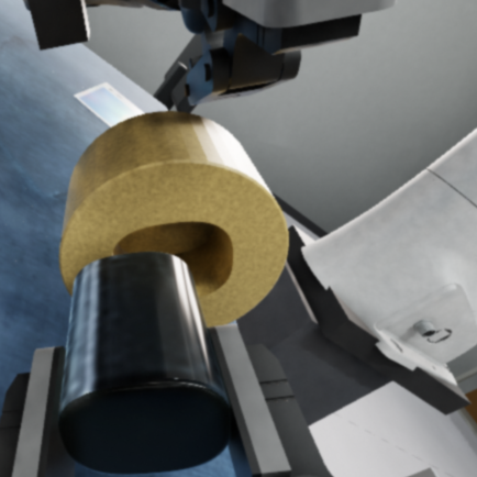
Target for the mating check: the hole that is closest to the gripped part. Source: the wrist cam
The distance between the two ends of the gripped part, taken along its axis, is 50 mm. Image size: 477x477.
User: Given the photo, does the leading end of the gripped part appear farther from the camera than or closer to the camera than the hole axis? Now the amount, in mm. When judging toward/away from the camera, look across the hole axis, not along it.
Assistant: 1 mm farther
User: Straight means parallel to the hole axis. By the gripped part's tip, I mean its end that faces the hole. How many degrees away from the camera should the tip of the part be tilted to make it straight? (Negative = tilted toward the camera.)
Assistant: -6°
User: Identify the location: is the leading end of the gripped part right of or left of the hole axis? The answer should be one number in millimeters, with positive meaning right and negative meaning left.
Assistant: -14
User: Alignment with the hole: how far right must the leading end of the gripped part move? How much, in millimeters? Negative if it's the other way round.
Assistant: 14
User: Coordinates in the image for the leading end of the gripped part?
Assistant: [133, 294]
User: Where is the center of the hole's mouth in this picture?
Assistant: [172, 265]
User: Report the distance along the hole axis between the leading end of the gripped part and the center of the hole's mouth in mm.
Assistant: 11 mm
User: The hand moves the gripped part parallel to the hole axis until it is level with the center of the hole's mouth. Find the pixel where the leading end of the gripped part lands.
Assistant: [132, 273]
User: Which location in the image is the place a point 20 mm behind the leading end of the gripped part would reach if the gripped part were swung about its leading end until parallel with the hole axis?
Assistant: [137, 344]
